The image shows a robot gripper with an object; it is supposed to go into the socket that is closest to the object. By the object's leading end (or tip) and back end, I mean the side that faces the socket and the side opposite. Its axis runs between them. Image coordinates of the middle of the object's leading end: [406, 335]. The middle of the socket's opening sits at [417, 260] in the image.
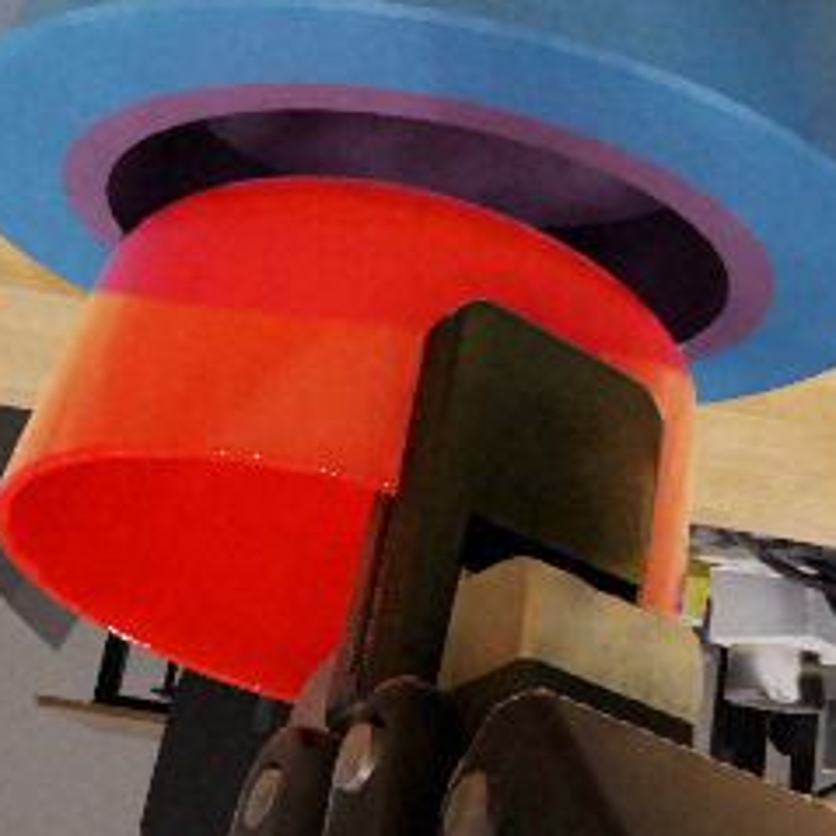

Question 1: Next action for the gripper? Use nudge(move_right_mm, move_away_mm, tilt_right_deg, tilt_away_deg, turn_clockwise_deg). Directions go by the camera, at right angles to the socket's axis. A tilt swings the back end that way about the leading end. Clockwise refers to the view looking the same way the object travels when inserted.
nudge(-0.3, -3.0, 4, 10, 0)
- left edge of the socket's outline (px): [108, 205]
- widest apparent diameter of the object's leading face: 556 px
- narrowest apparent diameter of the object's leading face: 271 px
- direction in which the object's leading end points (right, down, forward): [0.20, -0.84, 0.50]
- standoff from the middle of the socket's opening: 8.2 mm
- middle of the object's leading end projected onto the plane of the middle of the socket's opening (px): [418, 270]
